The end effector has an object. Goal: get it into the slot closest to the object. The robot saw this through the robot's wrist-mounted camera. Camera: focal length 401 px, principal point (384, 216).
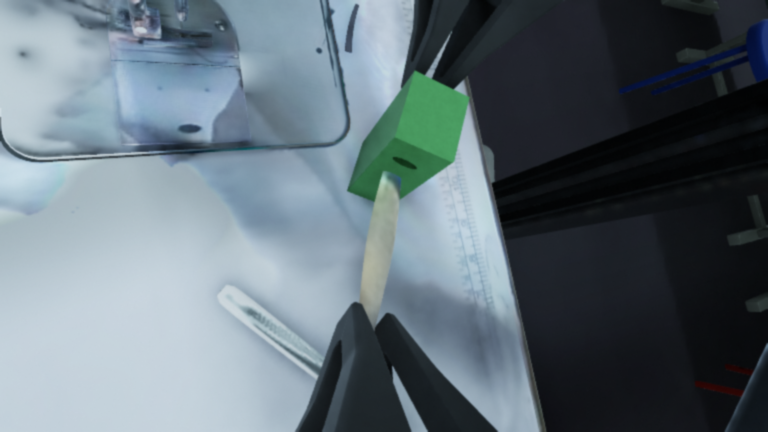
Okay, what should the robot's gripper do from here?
Swing the object's rear end 5° left and 12° to the far side, pivoting on its leading end. Shift the object 4.1 mm right and 4.1 mm to the far side. Then slide it straight in.
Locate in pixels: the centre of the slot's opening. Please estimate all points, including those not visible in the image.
(404, 163)
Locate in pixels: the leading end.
(392, 175)
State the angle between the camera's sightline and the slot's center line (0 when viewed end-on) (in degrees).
64
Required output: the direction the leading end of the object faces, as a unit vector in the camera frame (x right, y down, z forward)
[0.15, -0.85, 0.50]
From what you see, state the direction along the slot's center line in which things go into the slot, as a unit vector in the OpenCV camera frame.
[0.26, -0.91, 0.31]
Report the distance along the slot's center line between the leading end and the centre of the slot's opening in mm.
10.1 mm
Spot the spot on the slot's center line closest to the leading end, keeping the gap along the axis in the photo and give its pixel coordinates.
(399, 181)
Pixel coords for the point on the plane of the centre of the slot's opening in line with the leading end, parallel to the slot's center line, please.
(397, 157)
